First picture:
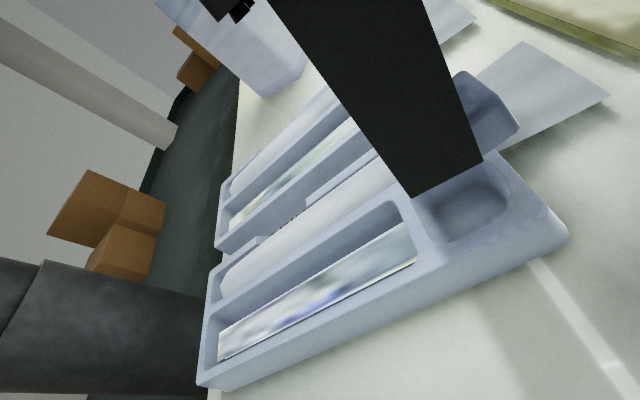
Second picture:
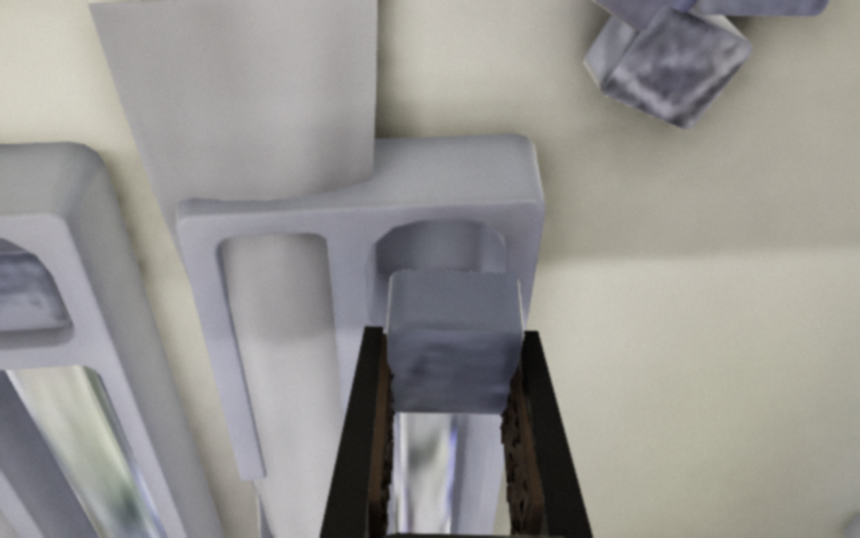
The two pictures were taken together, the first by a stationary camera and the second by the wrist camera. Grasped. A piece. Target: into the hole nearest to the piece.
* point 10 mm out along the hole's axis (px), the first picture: (443, 188)
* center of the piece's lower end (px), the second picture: (451, 313)
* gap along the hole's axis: 27.6 mm
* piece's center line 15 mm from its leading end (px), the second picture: (451, 367)
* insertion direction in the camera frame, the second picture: [-0.12, -0.66, 0.74]
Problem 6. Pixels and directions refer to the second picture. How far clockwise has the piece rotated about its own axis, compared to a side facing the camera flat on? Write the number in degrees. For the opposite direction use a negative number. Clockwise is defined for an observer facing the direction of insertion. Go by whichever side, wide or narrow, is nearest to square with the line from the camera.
4
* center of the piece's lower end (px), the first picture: (463, 141)
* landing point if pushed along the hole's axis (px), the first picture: (485, 176)
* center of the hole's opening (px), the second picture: (437, 284)
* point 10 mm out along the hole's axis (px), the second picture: (442, 310)
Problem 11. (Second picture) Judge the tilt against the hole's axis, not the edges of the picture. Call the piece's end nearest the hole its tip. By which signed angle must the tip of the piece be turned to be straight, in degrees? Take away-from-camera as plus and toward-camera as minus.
+5°
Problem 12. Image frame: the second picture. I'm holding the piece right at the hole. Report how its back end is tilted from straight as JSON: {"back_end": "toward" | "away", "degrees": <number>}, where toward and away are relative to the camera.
{"back_end": "away", "degrees": 5}
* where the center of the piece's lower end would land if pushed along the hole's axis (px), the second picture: (436, 236)
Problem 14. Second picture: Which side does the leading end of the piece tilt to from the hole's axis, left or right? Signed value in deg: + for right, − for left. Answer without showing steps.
8
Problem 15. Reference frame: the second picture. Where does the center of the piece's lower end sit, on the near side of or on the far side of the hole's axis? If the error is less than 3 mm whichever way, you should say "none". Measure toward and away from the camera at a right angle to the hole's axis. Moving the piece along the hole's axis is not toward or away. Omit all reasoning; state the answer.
near side
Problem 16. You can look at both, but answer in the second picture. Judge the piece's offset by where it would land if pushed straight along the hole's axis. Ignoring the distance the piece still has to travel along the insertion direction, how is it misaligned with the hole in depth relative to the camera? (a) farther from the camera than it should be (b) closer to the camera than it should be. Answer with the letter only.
b
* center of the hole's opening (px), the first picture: (452, 198)
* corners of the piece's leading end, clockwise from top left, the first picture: (418, 149), (484, 96), (525, 130), (441, 188)
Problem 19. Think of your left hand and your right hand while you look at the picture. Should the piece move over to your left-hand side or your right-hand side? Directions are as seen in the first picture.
It should move over to the left-hand side.
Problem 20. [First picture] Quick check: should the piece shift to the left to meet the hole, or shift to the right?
It should shift to the left.
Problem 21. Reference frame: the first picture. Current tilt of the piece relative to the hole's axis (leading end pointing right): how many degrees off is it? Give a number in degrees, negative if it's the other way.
6
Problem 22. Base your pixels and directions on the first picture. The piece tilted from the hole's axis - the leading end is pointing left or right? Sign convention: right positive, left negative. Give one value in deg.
6
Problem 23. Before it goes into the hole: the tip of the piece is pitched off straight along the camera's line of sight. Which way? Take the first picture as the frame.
Toward the lens
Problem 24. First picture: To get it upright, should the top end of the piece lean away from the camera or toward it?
toward
